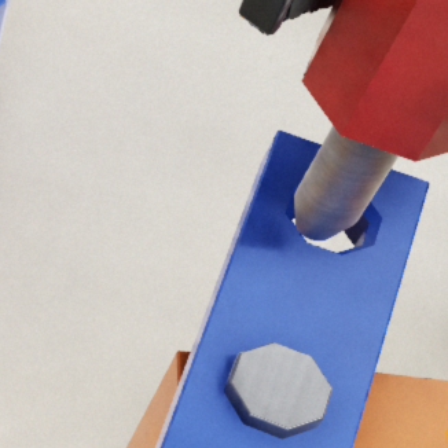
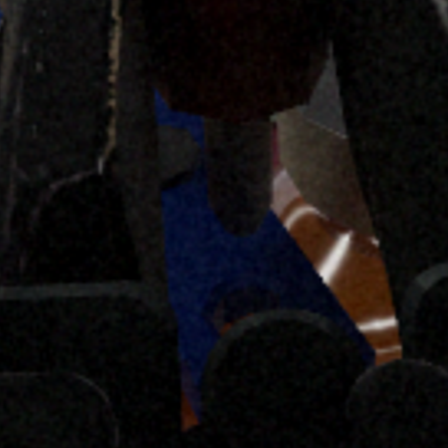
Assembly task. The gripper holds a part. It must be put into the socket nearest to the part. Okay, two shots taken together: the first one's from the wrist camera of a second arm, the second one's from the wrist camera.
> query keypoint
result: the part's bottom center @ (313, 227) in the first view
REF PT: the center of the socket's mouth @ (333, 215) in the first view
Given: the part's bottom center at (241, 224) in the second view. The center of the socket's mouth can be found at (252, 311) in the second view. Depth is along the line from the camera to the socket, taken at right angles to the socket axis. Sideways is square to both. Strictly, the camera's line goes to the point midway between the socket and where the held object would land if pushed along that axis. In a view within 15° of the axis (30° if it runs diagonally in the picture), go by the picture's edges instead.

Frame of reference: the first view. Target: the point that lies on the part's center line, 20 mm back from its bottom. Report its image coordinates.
(389, 100)
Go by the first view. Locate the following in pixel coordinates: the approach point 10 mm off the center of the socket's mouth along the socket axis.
(368, 159)
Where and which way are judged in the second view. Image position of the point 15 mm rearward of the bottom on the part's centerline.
(237, 118)
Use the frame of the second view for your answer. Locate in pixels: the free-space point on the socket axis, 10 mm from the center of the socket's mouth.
(250, 243)
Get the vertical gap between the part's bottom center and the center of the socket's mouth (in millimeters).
5.1
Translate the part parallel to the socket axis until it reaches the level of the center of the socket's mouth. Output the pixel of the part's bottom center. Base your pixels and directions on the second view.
(242, 257)
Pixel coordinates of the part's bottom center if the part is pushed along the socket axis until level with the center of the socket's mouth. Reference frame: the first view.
(297, 254)
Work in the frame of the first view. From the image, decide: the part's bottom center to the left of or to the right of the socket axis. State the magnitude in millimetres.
1.2 mm left
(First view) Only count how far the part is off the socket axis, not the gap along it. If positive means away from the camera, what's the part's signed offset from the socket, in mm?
-7.5 mm
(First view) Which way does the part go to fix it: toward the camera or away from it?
Away from the camera, 7.5 mm.
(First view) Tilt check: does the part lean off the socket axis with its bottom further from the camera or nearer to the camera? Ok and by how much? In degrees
1 degree nearer
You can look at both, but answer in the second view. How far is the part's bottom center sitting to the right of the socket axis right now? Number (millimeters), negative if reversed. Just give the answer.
-0.9
